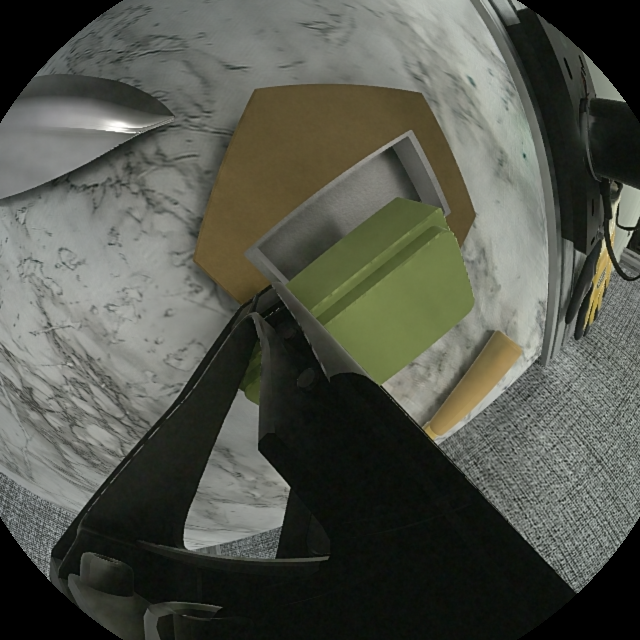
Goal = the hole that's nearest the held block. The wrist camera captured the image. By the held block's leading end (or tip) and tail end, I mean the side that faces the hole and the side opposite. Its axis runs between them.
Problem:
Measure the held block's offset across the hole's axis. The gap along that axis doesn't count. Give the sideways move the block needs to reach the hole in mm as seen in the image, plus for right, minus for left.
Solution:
+12 mm
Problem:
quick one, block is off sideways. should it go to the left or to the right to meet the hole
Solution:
to the right
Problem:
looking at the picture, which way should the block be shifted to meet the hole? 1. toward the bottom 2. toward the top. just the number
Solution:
2
